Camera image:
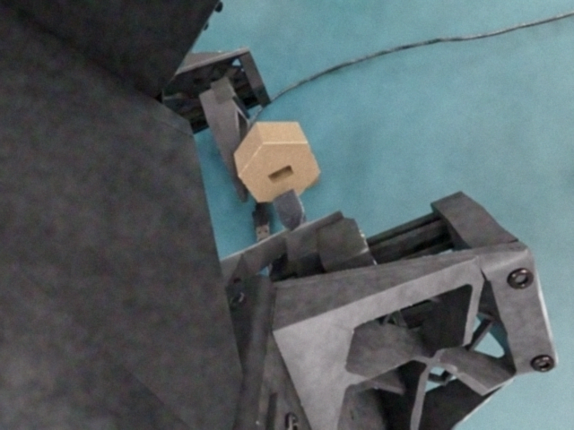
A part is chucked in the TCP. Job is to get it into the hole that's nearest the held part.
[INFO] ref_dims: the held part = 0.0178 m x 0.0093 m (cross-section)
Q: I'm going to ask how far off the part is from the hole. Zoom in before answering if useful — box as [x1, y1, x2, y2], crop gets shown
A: [210, 140, 320, 250]
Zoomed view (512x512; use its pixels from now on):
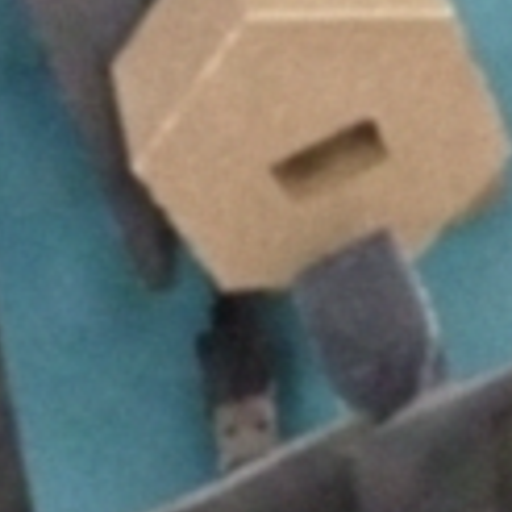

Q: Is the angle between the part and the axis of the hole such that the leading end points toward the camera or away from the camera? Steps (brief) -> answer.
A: Leading end at (347, 263)
20 mm back along its center line: (387, 364)
If it were straight, that would be at (379, 357)
The difference has a component of 10.0 px away from the camera
At about 4.53 px/mm, that's 10.0 / 4.53 = 2.2 mm
Its back end leans asin(2.2 / 20) = 6° that way, so its leading end points toward the camera
So: Toward

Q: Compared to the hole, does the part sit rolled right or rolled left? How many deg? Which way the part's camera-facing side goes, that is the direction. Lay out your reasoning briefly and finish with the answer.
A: Across its leading end, its midline runs from (297, 289) to (398, 237)
Matched to the hole, that would run from (297, 288) to (398, 238)
So it's rolled about 2° left
So: Left, 2 degrees

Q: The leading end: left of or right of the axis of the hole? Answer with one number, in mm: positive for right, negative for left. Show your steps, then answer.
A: Leading end at (347, 263), hole at (331, 161)
Gap along the axis ≈ 21.5 mm
Pushed straight in, it lands at (317, 174)
Its miss has a component of 17.5 px left
Scale that way ≈ 6.16 px/mm
Offset = 17.5 / 6.16 = 2.8 mm
So: -2.8

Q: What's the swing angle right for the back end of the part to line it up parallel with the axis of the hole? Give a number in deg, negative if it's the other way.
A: -2

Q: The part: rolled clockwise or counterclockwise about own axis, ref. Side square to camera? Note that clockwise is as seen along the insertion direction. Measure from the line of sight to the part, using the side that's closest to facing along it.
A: Counterclockwise

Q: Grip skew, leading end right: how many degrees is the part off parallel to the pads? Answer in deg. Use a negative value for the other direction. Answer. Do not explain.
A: -5

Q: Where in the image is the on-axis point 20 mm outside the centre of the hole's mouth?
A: (360, 243)

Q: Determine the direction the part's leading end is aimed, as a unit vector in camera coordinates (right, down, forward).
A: [-0.29, -0.77, 0.57]
